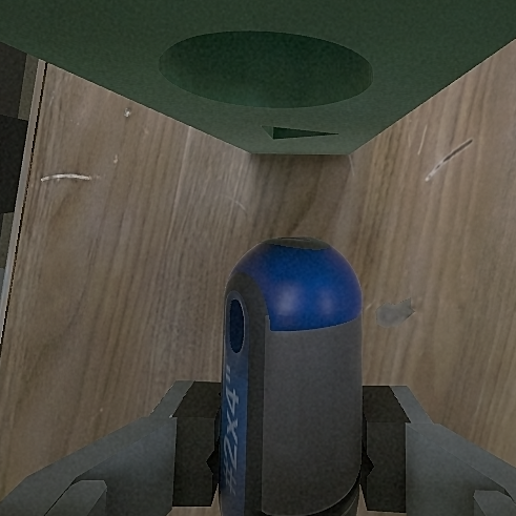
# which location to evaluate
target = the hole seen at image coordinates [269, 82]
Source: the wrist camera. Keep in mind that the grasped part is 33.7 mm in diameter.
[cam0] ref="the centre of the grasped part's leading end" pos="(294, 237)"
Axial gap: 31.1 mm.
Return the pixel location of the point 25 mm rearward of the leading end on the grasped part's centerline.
(292, 339)

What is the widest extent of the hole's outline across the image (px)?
216

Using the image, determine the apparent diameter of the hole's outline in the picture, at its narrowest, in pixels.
76

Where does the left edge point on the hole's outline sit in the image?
(166, 79)

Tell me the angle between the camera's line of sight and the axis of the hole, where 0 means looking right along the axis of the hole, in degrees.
72

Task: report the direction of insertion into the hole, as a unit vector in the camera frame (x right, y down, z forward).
[0.02, -1.00, -0.05]

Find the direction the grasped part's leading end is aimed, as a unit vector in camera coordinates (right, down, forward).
[0.02, -1.00, 0.07]

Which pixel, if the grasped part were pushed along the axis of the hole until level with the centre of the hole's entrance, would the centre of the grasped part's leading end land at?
(297, 113)

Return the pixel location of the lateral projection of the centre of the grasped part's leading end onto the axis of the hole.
(267, 261)

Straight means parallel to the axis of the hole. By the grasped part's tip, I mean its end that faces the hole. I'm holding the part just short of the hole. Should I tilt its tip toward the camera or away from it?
Toward the camera.

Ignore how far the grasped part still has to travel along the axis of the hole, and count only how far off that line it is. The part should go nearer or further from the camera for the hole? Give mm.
Nearer, 22.0 mm.

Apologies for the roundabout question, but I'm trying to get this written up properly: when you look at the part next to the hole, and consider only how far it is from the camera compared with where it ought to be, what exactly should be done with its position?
Move it closer to the camera
